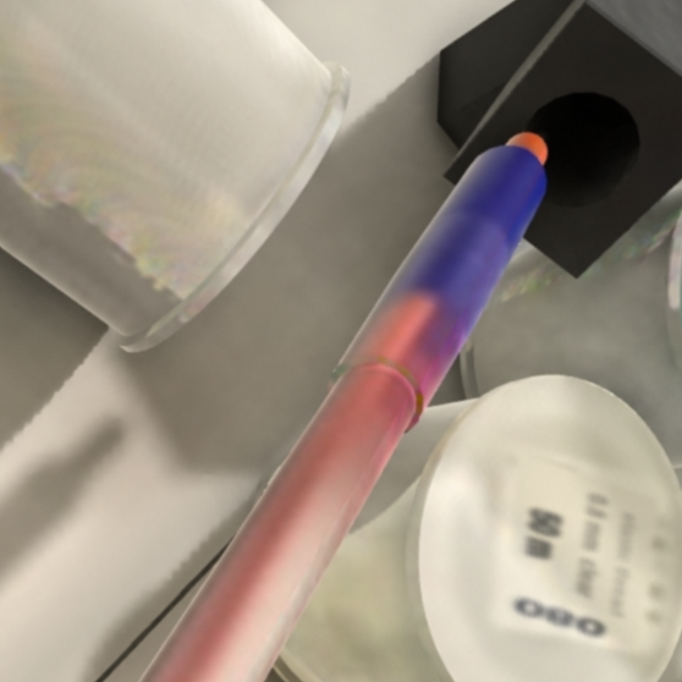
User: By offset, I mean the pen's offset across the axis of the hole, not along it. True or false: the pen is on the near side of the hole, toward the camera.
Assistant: True
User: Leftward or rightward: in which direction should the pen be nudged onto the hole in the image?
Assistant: Rightward
